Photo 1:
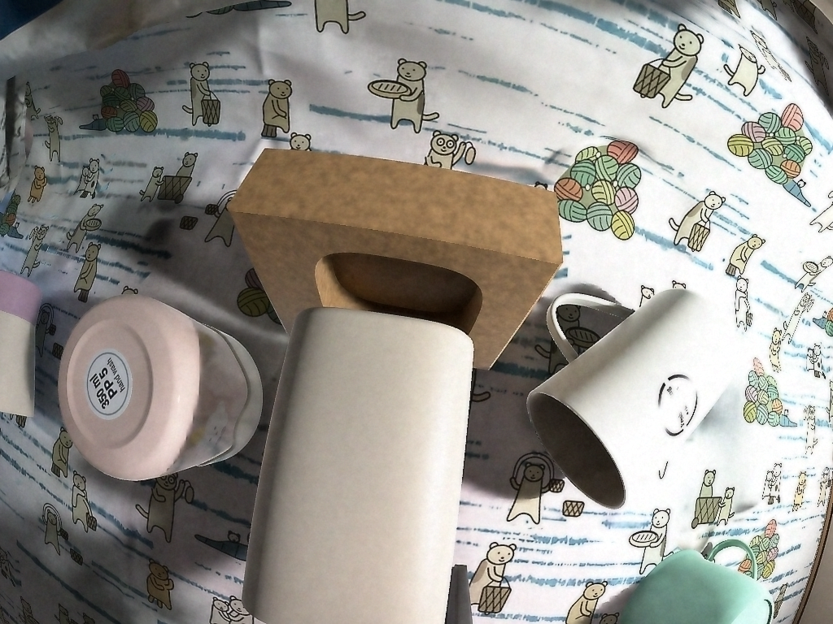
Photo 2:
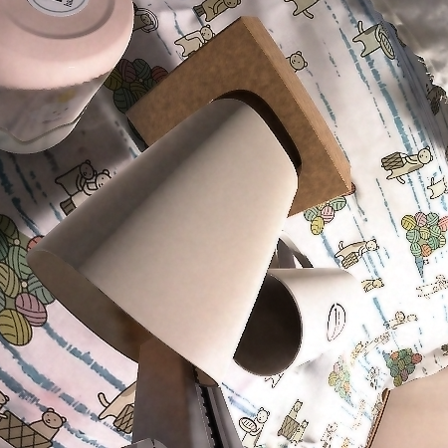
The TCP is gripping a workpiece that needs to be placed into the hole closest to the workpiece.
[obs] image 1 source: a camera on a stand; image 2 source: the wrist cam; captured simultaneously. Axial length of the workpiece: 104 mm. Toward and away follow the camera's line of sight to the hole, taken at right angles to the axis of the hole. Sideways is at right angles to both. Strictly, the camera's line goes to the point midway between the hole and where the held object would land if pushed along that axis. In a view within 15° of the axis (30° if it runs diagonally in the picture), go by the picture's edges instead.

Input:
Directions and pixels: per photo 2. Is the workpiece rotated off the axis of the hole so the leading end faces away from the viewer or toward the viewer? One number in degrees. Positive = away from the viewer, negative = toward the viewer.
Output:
-8

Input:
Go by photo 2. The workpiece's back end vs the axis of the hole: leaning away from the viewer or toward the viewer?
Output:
away

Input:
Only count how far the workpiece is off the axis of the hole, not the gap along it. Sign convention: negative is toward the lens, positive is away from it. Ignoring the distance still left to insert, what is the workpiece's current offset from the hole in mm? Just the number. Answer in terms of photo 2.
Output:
-3.9

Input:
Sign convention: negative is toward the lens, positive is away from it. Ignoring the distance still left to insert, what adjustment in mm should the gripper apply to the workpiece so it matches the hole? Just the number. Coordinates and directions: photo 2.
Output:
3.9

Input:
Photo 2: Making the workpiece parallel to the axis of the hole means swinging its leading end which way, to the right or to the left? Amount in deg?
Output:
left, 1 degree

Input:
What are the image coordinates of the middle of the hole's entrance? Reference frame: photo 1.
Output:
[396, 307]

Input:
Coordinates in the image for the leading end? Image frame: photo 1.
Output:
[384, 340]

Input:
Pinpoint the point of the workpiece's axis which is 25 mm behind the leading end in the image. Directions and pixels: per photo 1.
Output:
[374, 403]

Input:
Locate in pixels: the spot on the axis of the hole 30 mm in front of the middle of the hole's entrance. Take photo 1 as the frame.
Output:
[382, 373]

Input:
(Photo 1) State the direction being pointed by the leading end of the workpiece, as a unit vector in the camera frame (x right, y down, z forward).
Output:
[0.13, -0.92, 0.37]

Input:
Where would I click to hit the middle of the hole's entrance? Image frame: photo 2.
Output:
[236, 153]

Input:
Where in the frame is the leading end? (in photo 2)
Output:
[230, 162]

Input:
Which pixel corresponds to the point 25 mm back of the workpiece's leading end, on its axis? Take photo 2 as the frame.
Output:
[209, 189]

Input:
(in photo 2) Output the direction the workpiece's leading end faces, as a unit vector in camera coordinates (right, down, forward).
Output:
[0.34, -0.52, 0.79]

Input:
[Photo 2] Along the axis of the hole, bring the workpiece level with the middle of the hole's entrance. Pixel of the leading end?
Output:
[240, 149]

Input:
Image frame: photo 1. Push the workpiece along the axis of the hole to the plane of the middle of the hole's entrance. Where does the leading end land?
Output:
[393, 302]

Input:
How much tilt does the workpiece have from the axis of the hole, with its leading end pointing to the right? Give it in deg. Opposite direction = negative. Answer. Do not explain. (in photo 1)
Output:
-3

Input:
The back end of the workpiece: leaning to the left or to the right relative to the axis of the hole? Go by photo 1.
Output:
right

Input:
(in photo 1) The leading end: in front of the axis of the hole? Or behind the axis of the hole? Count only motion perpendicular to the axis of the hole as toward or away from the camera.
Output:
in front

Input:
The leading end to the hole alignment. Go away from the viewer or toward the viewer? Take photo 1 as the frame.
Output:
away

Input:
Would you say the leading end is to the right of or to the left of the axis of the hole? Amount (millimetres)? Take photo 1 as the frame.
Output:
left, 1.6 mm
